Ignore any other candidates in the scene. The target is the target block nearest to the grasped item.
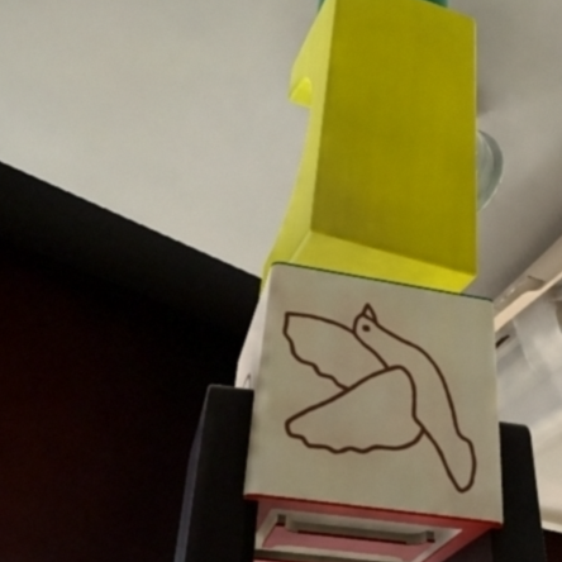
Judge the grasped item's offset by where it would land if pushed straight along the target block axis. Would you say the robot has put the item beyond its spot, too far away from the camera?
No
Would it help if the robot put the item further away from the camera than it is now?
Yes
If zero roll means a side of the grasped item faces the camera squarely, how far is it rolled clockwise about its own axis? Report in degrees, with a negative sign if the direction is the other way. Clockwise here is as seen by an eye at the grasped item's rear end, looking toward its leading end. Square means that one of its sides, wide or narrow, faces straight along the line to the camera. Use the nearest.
+13.3
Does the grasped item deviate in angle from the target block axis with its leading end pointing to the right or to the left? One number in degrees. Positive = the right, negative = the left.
-0.7
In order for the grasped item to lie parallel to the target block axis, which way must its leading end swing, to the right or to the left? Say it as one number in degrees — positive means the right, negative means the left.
+0.7
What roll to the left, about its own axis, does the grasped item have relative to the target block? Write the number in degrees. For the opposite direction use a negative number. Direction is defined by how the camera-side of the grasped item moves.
+7.3
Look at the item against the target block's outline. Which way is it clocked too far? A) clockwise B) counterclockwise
B
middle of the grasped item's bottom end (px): (358, 332)
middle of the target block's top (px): (362, 295)
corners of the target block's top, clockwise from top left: (310, 230), (480, 276), (405, 347), (255, 313)
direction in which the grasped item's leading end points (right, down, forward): [0.02, -0.84, 0.54]
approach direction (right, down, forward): [0.04, -0.85, 0.53]
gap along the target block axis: 17.3 mm
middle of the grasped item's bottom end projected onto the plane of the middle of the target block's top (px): (364, 231)
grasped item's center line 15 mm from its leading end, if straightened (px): (351, 432)
